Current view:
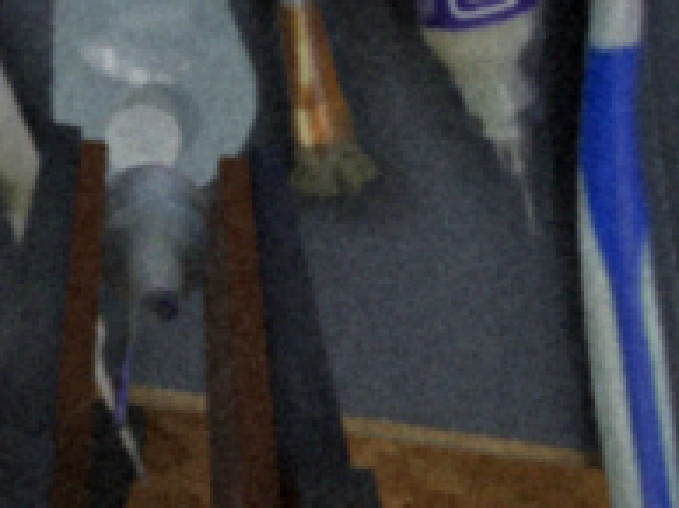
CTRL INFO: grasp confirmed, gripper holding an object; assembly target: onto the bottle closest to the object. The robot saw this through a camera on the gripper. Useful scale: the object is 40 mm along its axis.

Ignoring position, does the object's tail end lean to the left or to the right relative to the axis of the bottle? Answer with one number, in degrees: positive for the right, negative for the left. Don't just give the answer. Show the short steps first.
Leading end at [150, 214]
30 mm back along its center line: [163, 364]
If it were straight, that would be at [168, 367]
The difference has a component of 4.0 px to the left
At about 10.81 px/mm, that's 4.0 / 10.81 = 0.4 mm
Its tail end leans asin(0.4 / 30) = 1° that way, so its leading end points to the right
Answer: -1
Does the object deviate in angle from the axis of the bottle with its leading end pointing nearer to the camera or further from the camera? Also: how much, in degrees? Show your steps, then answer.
Leading end at [150, 214]
30 mm back along its center line: [163, 364]
If it were straight, that would be at [168, 367]
The difference has a component of 3.8 px nearer to the camera
At about 9.28 px/mm, that's 3.8 / 9.28 = 0.4 mm
Its tail end leans asin(0.4 / 30) = 1° that way, so its leading end points further from the camera
Answer: Further, 1 degree
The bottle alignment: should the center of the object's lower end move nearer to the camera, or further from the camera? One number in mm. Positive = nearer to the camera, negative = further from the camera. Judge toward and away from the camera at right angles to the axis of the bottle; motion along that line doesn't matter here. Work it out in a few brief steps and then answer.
Leading end at [150, 214], bottle at [142, 141]
Gap along the axis ≈ 13.1 mm
Pushed straight on, it lands at [145, 165]
Its miss has a component of 24.1 px further from the camera
Scale that way ≈ 7.36 px/mm
Offset = 24.1 / 7.36 = 3.3 mm
Answer: 3.3
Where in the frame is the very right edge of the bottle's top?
[181, 137]
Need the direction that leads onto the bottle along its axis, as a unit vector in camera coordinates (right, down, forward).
[-0.05, -0.32, 0.95]
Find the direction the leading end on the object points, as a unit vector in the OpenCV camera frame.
[-0.03, -0.31, 0.95]
